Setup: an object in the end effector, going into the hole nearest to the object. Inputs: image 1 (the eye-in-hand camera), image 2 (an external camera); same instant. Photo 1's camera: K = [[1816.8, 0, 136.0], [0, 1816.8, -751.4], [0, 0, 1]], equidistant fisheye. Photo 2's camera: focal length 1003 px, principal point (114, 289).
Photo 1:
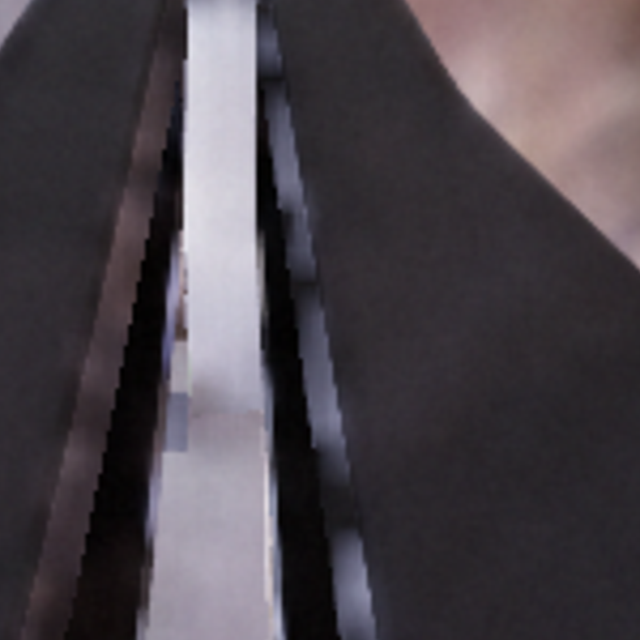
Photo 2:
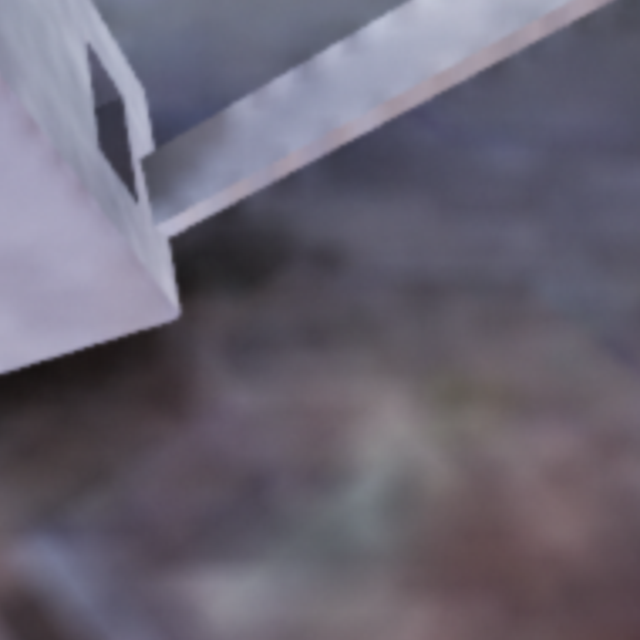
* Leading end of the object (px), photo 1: (227, 403)
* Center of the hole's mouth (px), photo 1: (114, 419)
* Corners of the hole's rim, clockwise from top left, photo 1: (46, 388), (188, 391), (186, 451), (38, 448)
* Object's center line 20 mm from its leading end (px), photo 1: (229, 259)
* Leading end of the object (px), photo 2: (154, 197)
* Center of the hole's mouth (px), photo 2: (112, 121)
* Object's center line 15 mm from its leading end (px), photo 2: (340, 96)
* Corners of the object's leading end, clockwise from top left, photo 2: (139, 159), (154, 169), (169, 237), (154, 227)
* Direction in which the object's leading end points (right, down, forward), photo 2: [-0.80, 0.40, 0.45]
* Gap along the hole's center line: 2.6 mm
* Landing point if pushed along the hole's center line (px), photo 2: (121, 209)
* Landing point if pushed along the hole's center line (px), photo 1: (227, 425)
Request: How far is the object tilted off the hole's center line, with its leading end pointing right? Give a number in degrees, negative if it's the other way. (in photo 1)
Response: 1
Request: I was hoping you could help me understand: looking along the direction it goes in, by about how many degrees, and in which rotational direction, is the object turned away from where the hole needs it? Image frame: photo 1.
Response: 6° counterclockwise
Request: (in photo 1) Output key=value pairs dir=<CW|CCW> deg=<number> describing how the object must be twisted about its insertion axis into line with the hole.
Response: dir=CW deg=6
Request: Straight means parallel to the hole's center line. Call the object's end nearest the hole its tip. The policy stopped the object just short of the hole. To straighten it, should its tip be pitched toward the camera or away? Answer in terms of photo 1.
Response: Its tip should be pitched toward the camera.
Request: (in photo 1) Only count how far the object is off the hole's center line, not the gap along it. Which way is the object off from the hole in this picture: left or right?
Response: right
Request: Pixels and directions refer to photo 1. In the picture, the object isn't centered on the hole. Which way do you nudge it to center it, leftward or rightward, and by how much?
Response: Leftward, 9.2 mm
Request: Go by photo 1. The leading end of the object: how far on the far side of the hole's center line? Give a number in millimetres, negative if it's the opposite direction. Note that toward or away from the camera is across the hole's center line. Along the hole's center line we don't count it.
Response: -0.9
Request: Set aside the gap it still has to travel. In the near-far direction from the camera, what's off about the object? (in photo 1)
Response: It's too near the camera.
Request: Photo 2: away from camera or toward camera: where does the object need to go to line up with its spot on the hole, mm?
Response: away from camera, 6.6 mm
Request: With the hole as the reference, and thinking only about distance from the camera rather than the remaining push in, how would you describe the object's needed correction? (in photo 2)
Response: Further from the camera
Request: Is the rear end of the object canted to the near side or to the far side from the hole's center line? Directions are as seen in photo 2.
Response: Near side
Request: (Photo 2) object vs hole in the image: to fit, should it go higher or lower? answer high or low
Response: high
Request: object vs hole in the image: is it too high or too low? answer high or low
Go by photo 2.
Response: low
